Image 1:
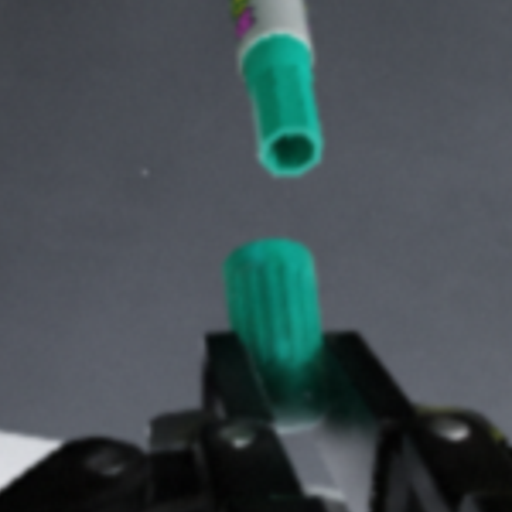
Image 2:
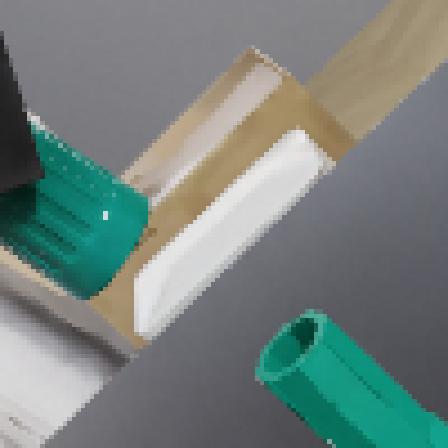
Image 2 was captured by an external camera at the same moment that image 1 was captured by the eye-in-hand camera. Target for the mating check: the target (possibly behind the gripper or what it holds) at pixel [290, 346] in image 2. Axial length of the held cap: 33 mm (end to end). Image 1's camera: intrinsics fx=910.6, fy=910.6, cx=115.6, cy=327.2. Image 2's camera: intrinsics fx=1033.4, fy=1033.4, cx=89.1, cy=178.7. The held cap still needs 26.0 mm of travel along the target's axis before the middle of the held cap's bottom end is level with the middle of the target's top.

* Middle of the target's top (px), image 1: (291, 152)
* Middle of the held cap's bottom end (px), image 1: (266, 264)
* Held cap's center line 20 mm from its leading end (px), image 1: (278, 355)
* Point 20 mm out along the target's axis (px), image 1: (302, 219)
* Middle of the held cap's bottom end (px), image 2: (113, 248)
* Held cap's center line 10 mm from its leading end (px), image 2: (55, 208)
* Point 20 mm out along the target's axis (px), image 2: (187, 249)
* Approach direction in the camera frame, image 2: [0.72, 0.68, 0.17]
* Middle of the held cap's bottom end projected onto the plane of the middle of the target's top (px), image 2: (244, 370)
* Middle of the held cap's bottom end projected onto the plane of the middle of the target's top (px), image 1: (255, 175)
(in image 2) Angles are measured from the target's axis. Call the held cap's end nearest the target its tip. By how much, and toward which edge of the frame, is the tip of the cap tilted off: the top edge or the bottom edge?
8° toward the top edge
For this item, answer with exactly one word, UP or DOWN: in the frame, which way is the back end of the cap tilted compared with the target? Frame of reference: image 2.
DOWN
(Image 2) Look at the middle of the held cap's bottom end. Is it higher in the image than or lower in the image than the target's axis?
Lower
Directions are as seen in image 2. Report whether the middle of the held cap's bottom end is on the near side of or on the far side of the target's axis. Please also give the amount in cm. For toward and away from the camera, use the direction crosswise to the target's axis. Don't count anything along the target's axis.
0.58 cm to the far side
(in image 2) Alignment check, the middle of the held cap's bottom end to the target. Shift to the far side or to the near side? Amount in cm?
0.58 cm to the near side
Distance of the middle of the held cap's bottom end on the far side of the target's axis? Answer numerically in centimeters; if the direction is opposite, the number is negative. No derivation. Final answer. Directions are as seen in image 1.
+0.44
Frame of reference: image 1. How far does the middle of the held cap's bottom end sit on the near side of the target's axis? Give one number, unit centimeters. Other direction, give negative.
-0.44
